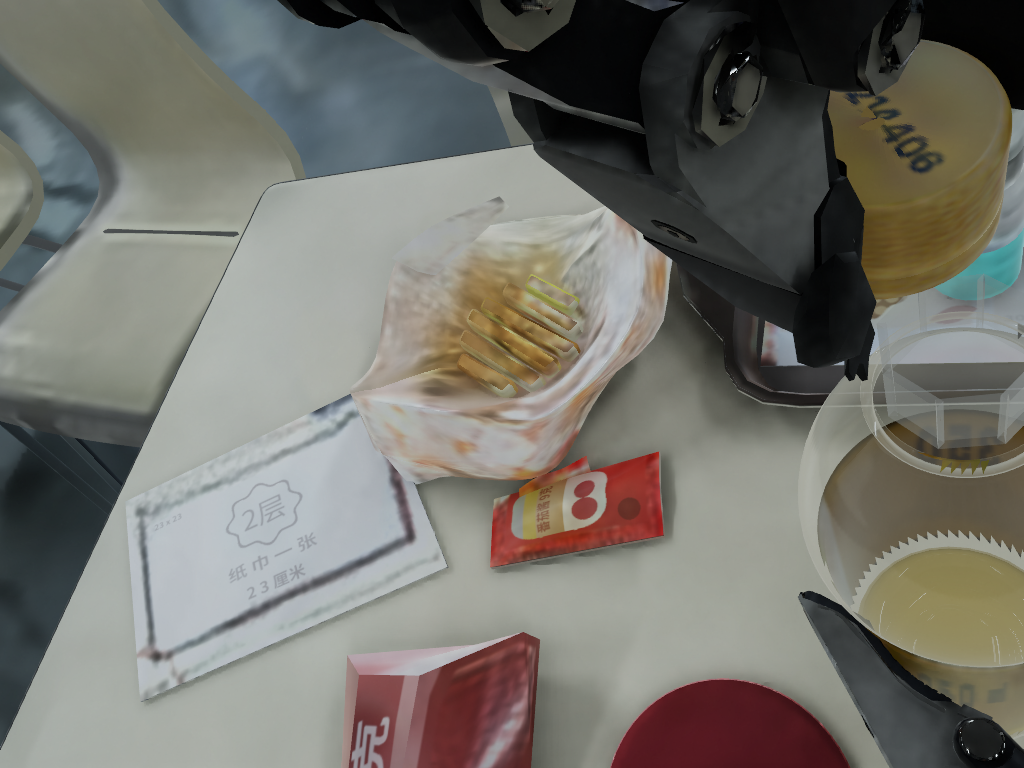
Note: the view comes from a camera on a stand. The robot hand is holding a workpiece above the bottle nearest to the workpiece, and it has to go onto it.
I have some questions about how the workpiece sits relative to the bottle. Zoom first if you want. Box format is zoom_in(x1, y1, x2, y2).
zoom_in(484, 0, 1024, 540)
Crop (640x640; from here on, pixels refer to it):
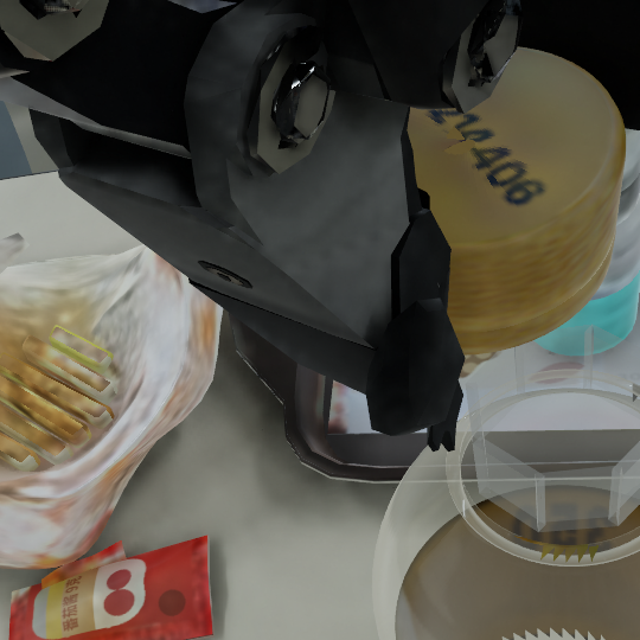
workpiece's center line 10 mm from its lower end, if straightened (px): (460, 188)
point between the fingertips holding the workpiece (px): (462, 252)
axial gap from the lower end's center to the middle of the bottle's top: 24 mm
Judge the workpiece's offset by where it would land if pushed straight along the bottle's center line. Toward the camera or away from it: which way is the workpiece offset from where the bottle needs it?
Away
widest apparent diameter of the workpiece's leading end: 281 px
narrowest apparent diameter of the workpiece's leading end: 203 px
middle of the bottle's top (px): (566, 401)
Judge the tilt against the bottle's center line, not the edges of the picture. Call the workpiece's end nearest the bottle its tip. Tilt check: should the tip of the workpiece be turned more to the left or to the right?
right
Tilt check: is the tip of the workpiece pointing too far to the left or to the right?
left
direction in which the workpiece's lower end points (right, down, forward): [0.34, 0.48, 0.81]
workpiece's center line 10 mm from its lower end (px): (465, 189)
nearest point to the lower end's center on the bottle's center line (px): (569, 280)
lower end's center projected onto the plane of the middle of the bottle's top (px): (476, 368)
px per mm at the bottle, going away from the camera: 6.8
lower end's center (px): (465, 250)
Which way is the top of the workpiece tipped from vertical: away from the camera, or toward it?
toward
